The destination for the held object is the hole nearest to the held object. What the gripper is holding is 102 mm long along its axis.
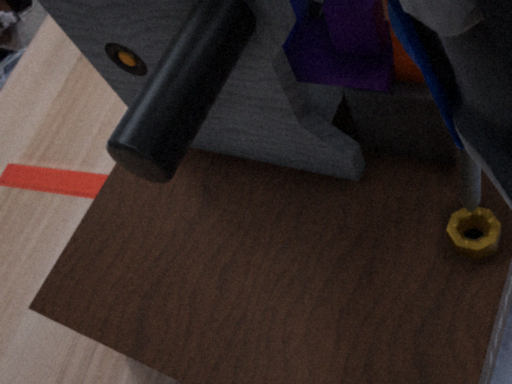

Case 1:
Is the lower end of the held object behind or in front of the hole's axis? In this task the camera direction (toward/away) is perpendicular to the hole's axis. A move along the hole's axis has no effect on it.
Behind
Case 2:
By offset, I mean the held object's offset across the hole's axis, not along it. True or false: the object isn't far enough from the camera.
False
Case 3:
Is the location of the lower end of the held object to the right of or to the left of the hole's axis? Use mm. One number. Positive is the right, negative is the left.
-1
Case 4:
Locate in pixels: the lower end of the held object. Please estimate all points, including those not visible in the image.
(470, 210)
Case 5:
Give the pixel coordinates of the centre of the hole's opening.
(473, 227)
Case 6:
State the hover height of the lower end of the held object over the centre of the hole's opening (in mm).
1
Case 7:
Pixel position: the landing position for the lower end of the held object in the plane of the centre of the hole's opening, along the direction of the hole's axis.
(470, 211)
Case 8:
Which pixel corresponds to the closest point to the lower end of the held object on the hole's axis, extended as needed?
(473, 225)
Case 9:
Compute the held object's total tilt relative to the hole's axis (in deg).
1
